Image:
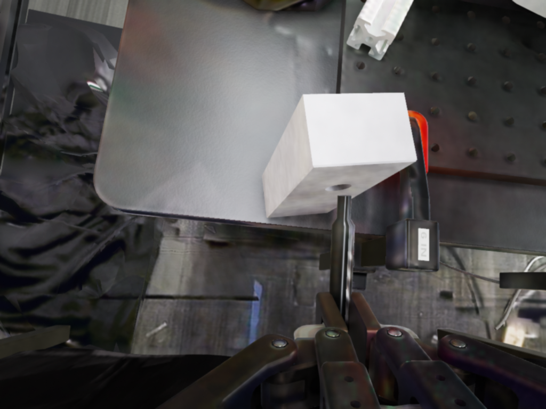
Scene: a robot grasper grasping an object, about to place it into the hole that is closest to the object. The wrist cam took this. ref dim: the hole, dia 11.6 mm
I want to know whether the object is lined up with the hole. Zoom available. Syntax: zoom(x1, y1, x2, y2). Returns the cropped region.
zoom(300, 140, 410, 250)
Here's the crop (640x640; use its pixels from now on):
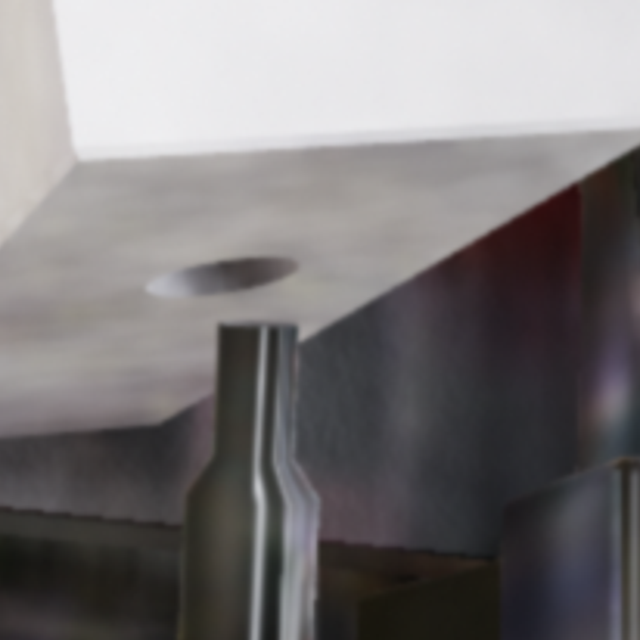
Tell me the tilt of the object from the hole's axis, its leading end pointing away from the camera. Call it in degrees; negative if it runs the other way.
-15
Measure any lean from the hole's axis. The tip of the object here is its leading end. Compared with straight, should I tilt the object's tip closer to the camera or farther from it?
Farther from the camera.
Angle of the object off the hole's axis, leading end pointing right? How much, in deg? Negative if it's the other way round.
11
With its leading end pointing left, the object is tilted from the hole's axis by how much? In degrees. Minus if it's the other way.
-11
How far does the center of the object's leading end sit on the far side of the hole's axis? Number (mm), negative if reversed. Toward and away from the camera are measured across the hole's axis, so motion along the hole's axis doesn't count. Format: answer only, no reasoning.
-0.3
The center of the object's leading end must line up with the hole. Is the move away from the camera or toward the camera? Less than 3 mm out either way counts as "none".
none
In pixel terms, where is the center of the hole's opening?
x=223, y=277
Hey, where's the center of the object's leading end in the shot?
x=257, y=324
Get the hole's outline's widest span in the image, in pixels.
156 px
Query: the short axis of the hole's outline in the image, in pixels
33 px
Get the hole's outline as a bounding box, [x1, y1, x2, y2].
[146, 257, 300, 297]
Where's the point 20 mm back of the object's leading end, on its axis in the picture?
x=247, y=586
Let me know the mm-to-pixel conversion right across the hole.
13.4
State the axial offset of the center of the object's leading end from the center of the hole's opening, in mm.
4.0 mm
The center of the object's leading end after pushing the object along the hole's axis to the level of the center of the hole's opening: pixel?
x=249, y=272
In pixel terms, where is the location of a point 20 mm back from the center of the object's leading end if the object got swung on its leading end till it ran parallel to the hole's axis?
x=298, y=588
